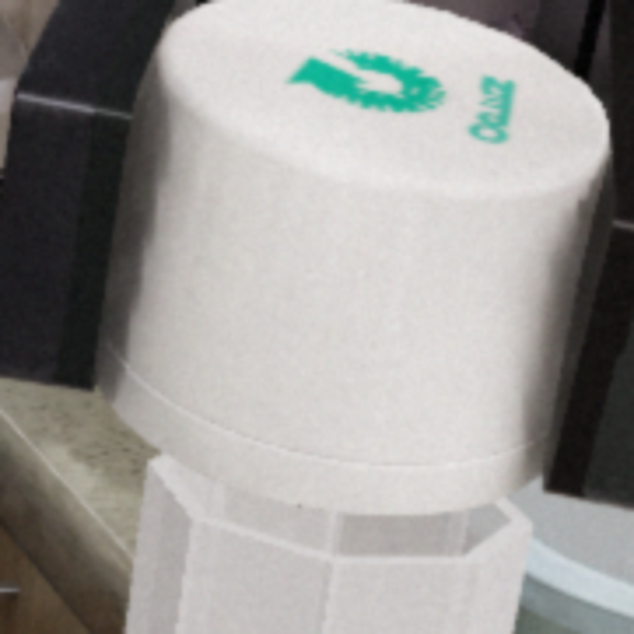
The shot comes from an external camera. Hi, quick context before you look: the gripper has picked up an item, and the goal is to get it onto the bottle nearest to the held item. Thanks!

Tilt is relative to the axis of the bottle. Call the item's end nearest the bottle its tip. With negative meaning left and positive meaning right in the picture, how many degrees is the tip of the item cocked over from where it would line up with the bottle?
-1.5°
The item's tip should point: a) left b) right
b
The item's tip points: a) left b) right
a
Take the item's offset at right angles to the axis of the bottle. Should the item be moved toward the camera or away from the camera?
away from the camera
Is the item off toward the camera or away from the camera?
toward the camera
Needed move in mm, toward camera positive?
-2.1 mm
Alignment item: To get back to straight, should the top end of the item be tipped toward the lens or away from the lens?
The top end should be tipped 11.8° away from the lens.
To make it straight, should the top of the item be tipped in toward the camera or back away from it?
It should be tipped 11.8 degrees back away from the camera.
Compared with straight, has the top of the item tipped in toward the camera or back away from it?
It has tipped 11.8 degrees in toward the camera.
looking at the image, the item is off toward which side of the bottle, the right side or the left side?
the left side
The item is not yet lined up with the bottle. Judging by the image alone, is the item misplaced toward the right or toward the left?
Toward the left
